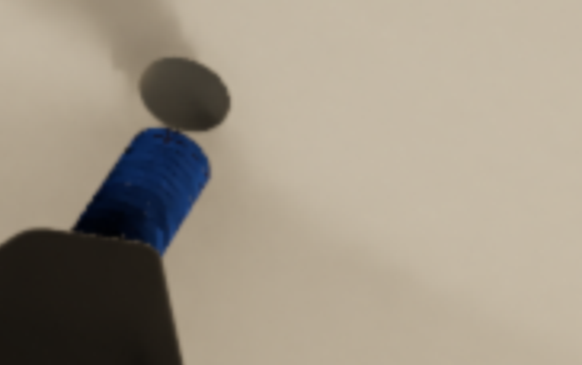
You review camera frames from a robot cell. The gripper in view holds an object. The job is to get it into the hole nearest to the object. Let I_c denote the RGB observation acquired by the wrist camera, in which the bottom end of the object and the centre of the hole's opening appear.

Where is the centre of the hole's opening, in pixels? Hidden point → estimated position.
x=183, y=95

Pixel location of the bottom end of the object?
x=169, y=160

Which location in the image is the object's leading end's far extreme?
x=157, y=189

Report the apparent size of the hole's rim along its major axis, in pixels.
93

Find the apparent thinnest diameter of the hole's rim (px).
69

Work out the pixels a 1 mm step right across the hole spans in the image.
10.4

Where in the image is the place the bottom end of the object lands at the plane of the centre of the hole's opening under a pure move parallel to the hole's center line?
x=187, y=120

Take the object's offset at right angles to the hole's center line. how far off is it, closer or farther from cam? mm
farther, 3 mm

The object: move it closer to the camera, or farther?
Closer

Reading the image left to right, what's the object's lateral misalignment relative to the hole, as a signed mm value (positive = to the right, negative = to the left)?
+1 mm

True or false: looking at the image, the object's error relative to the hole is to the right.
True

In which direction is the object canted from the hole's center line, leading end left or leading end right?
Right

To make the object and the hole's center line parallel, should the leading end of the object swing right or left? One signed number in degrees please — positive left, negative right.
+7

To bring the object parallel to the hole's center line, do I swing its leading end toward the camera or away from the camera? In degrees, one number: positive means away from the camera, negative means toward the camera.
-1
